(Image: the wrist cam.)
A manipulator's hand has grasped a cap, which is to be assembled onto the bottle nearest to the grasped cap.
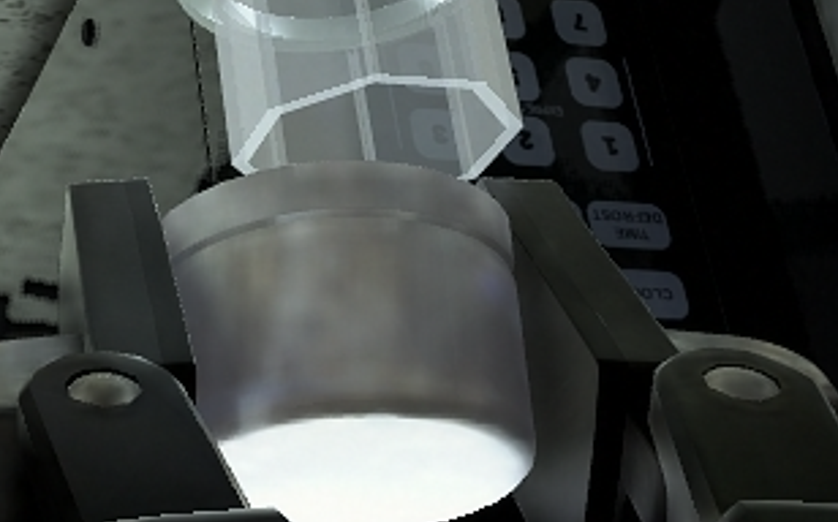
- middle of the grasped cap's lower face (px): [325, 240]
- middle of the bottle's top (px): [376, 146]
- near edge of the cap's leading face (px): [308, 158]
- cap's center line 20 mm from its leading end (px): [345, 461]
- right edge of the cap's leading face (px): [510, 222]
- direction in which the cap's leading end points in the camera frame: [-0.02, -0.87, 0.50]
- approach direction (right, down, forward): [-0.08, -0.86, 0.50]
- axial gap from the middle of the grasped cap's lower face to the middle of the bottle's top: 10.3 mm
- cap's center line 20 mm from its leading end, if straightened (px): [359, 460]
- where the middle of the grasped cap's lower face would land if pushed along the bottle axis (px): [309, 137]
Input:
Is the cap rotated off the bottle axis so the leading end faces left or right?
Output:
right
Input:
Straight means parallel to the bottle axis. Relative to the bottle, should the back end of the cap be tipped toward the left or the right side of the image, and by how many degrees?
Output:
Toward the right side, 3 degrees
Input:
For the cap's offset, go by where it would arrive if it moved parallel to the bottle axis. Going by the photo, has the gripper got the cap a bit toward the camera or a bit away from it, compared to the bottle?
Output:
A bit toward the camera, 3.8 mm.
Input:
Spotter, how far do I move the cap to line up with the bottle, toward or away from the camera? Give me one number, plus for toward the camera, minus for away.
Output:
-3.8 mm
